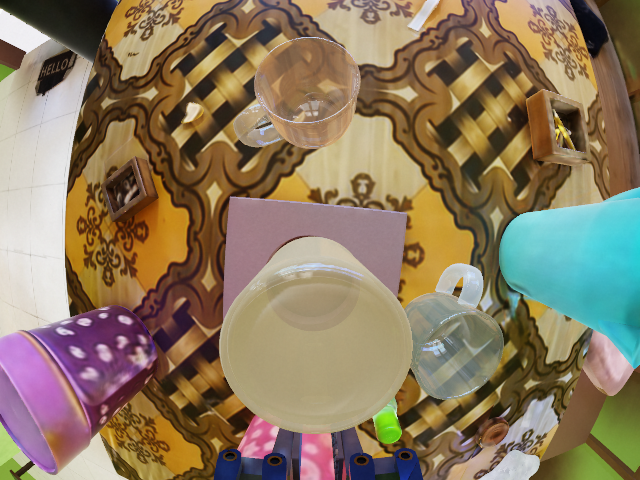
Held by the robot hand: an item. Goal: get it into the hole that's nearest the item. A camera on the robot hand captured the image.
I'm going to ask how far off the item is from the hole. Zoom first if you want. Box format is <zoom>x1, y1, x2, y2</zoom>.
<zoom>200, 200, 410, 410</zoom>
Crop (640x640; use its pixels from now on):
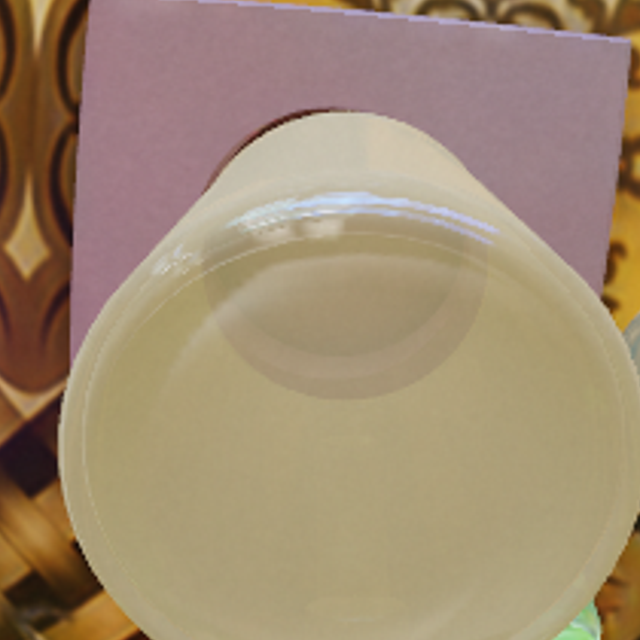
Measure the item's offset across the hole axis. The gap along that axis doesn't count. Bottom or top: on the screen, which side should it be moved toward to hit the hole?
bottom
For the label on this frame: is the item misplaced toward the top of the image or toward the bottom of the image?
Top
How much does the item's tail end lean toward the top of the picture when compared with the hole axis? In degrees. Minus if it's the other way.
1
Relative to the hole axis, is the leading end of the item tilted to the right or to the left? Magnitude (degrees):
Left, 4°
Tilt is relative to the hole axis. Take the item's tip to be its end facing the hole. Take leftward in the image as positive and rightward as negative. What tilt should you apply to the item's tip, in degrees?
-4°
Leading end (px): (345, 265)
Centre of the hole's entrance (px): (329, 247)
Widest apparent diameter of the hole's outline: 278 px
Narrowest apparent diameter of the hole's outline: 268 px
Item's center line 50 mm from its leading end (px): (347, 316)
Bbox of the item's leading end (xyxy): [193, 111, 497, 408]
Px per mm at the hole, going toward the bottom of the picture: 3.4
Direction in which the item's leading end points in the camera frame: [-0.03, -0.05, 1.00]
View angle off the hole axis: 13°
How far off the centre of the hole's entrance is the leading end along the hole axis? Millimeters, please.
Unclear when looking along the axis: probably 8 to 34 mm. A side view would settle it.
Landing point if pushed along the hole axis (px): (352, 243)
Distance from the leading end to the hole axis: 6.7 mm
